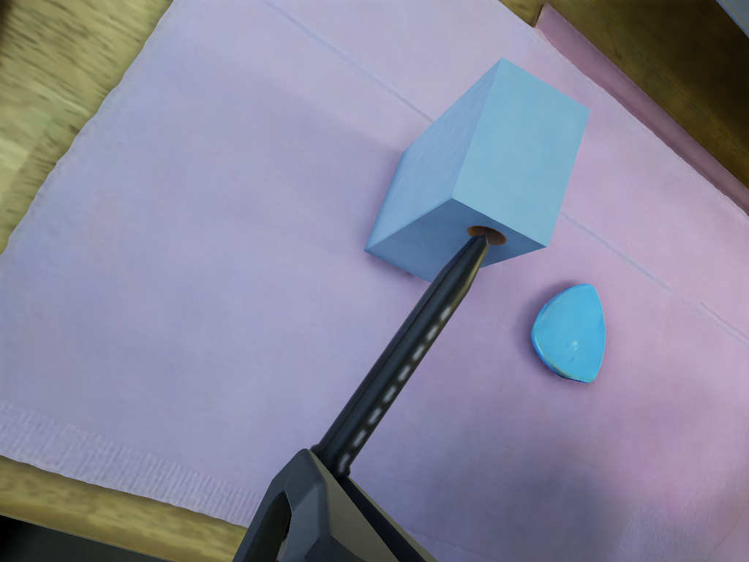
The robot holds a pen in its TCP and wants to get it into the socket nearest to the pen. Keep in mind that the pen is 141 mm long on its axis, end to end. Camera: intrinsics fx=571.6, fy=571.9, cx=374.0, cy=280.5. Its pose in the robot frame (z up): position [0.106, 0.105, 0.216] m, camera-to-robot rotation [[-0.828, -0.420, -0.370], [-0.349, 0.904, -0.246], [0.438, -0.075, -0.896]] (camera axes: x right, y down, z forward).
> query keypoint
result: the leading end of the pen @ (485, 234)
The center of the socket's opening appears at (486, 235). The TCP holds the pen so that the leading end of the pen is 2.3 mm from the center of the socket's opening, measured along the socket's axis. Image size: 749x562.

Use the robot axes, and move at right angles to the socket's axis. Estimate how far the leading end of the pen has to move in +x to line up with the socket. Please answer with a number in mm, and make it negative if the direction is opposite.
-3.4
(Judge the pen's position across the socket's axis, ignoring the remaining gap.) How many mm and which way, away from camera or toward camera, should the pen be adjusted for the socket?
5.9 mm away from the camera.
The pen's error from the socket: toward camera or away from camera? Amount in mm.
Toward camera, 5.9 mm.
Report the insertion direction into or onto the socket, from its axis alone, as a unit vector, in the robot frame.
[0.00, -1.00, 0.00]
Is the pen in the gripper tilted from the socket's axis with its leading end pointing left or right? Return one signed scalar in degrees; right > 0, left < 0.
15
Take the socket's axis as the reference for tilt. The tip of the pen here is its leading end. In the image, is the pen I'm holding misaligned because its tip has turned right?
Yes
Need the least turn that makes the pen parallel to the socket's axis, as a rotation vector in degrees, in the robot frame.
[11, 0, 11]
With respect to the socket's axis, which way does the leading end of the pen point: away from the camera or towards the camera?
Towards
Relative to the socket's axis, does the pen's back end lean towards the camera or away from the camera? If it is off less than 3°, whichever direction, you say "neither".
Away
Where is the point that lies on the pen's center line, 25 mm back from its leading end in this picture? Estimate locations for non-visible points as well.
(438, 304)
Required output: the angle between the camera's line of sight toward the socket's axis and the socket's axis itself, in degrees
68
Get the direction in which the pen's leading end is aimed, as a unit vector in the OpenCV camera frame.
[0.57, -0.81, 0.13]
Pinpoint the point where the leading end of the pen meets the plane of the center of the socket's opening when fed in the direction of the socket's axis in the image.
(488, 227)
